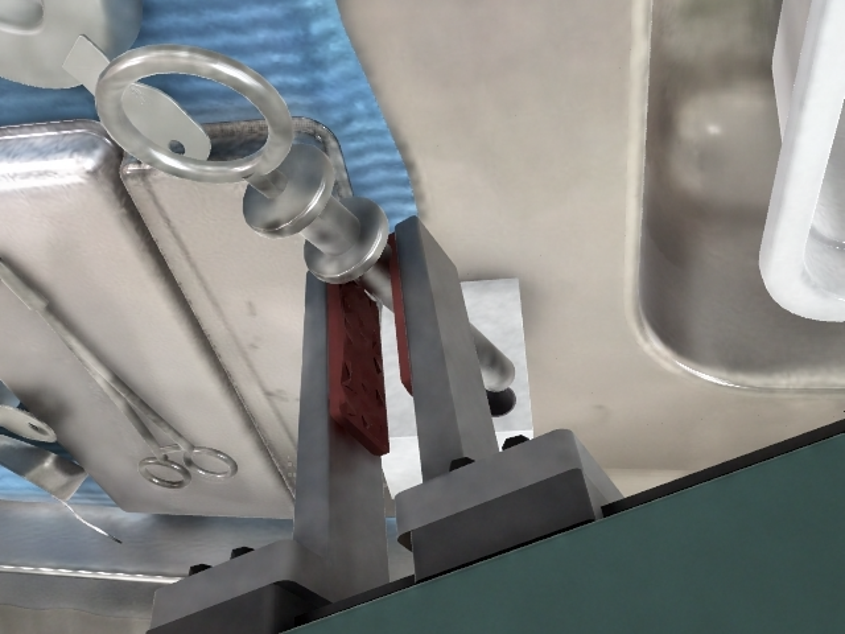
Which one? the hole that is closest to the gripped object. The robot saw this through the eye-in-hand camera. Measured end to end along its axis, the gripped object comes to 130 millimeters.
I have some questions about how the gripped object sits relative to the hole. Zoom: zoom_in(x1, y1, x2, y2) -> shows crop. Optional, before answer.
zoom_in(450, 310, 610, 470)
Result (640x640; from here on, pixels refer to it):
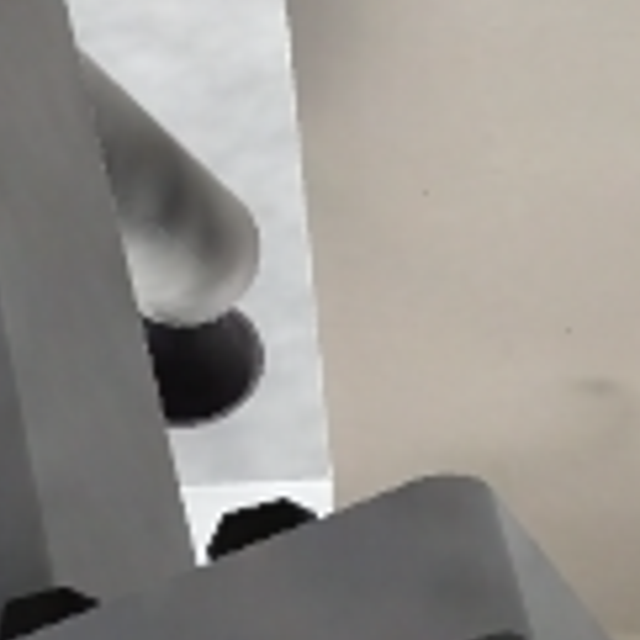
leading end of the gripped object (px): [200, 264]
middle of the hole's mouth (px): [177, 358]
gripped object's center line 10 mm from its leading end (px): [139, 211]
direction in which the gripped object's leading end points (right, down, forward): [0.48, 0.40, 0.78]
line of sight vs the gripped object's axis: 31°
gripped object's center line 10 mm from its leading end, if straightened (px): [193, 172]
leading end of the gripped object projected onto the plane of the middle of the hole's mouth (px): [211, 418]
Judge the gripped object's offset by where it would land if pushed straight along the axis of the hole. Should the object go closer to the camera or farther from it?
Farther
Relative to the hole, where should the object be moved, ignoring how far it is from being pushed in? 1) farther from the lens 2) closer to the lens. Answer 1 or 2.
1
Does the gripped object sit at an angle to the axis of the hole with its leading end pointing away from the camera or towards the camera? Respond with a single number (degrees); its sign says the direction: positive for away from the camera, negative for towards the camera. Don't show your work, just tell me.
14
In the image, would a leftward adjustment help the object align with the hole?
Yes
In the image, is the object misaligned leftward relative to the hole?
No
